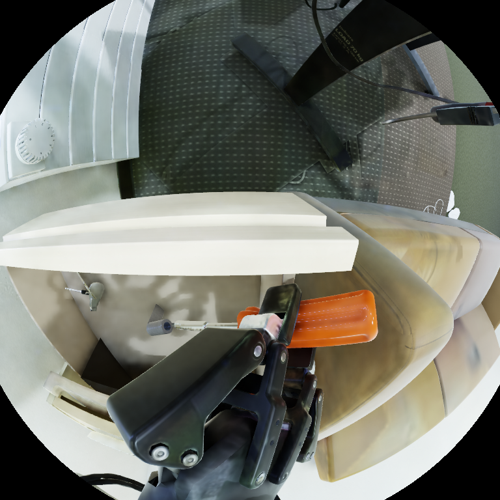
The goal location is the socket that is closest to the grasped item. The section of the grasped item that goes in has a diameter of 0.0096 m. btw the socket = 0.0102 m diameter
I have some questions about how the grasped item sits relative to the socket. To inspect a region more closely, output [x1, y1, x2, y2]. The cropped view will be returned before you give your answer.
[140, 270, 240, 370]
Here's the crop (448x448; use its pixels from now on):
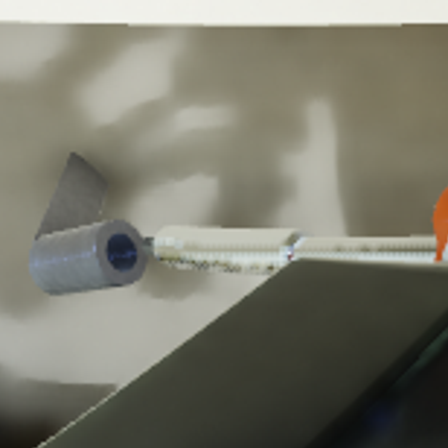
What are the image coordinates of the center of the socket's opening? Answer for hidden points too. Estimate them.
(121, 252)
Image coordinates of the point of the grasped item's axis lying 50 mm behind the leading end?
(269, 252)
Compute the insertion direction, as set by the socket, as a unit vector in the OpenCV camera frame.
[-0.86, 0.36, 0.37]
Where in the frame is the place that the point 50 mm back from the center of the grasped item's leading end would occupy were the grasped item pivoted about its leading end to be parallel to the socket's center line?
(291, 211)
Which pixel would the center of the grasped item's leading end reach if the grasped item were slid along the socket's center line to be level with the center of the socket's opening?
(109, 250)
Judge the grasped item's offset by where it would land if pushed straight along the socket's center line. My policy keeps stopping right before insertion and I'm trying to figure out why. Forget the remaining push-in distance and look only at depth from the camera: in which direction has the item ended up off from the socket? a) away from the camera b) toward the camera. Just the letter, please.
b
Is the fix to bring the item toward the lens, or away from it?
Away from the lens, 4.0 mm.
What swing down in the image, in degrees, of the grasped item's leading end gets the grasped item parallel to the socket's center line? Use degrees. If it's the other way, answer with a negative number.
8
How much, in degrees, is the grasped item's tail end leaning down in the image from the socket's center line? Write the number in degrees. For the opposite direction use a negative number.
8
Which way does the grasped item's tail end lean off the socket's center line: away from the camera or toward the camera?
Toward
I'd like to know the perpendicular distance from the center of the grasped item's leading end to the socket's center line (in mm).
4.1 mm
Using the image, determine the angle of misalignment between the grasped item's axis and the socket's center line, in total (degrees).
13 degrees
